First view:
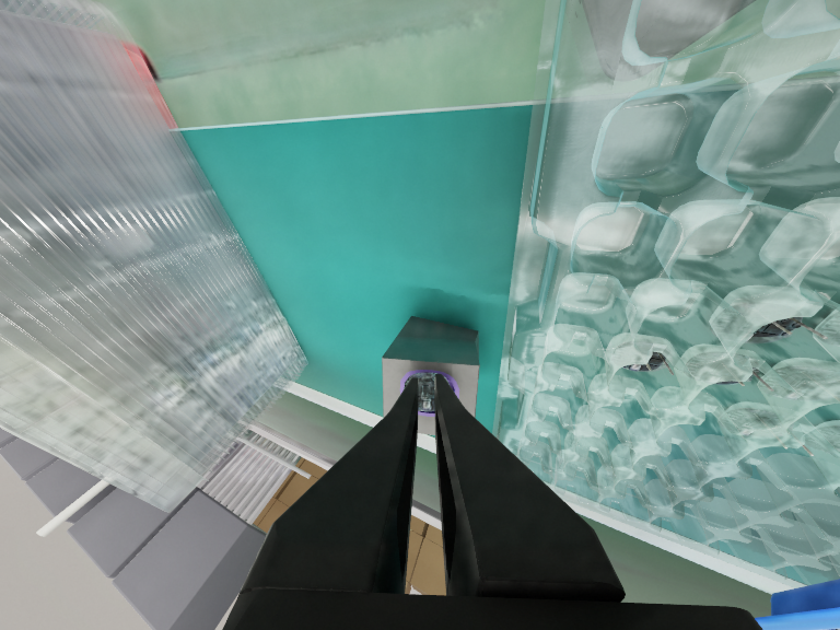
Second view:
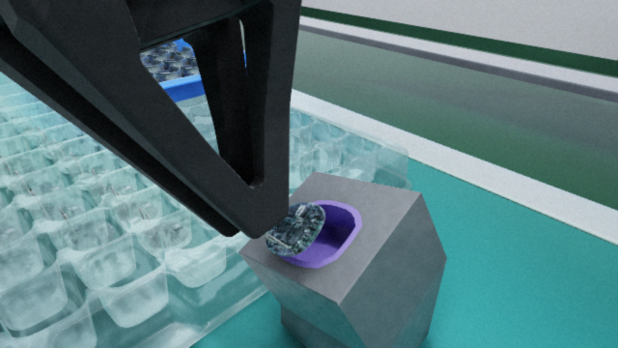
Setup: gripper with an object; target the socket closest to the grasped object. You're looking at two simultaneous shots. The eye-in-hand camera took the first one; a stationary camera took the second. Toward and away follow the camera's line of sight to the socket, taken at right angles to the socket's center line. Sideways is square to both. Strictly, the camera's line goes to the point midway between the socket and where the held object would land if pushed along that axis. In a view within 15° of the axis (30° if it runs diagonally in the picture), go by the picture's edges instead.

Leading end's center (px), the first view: (426,391)
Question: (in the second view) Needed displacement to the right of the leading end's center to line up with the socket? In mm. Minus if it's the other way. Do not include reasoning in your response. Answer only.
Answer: 5.6
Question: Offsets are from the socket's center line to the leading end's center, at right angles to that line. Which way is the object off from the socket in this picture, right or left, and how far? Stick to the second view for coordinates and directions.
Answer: Left, 5.6 mm
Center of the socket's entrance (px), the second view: (316,231)
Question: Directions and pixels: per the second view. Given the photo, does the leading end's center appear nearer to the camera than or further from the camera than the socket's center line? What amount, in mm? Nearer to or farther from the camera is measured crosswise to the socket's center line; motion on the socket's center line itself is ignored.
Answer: Nearer, 3.0 mm
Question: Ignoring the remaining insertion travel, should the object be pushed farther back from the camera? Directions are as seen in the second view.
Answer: Yes.
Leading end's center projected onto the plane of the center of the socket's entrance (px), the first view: (428,383)
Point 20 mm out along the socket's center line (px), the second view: (291,190)
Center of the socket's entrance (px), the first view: (428,393)
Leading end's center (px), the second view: (295,228)
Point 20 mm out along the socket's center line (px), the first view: (424,417)
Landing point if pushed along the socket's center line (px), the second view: (306,244)
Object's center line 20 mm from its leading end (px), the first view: (426,411)
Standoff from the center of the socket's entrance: 8.1 mm
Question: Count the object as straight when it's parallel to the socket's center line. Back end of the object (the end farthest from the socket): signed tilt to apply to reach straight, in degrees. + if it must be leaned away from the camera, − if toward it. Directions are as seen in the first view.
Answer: 9°
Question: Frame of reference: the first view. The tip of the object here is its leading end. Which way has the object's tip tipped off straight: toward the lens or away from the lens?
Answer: Away from the lens, by 9°.
